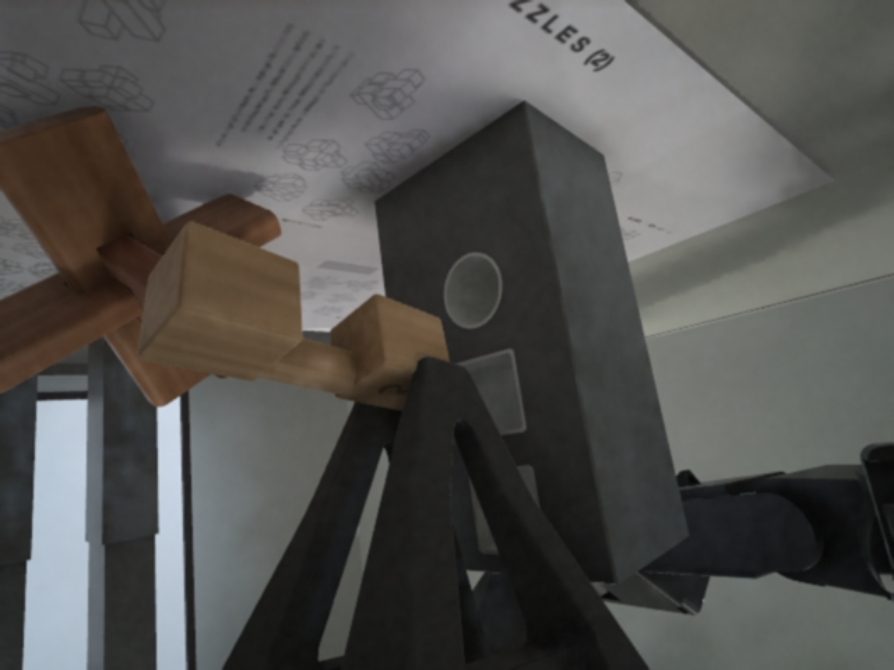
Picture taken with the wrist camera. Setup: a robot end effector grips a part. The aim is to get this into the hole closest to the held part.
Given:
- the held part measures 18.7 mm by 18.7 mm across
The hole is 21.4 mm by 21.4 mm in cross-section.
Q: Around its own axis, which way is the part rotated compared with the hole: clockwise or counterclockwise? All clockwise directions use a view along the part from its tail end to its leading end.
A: Counterclockwise

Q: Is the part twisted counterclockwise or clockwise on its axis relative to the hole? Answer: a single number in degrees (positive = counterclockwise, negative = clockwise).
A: 15

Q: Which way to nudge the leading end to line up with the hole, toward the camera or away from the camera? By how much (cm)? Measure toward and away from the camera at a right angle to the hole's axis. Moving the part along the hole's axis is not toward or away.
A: 0.11 cm away

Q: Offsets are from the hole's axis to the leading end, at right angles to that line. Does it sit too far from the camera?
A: No.

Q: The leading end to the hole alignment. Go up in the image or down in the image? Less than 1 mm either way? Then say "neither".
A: Down

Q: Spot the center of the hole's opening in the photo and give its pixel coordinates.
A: (487, 395)

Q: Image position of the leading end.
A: (423, 365)

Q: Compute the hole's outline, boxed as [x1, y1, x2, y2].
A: [456, 352, 523, 436]

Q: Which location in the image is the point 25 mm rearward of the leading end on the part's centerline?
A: (341, 341)

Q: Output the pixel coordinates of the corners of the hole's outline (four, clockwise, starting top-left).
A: (456, 367), (510, 352), (523, 428), (465, 436)

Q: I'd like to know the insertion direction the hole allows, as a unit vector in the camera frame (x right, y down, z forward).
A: [0.69, 0.06, 0.72]

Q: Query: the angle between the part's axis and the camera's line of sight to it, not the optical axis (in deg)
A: 49

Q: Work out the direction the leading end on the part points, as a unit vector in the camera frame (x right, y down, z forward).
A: [0.69, 0.25, 0.68]

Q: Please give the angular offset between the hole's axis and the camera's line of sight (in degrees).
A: 39

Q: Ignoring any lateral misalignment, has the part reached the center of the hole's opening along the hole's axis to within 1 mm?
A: No

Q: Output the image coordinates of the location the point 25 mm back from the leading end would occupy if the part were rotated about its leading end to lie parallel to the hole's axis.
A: (340, 363)

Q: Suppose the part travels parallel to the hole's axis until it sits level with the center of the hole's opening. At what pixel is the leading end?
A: (489, 366)
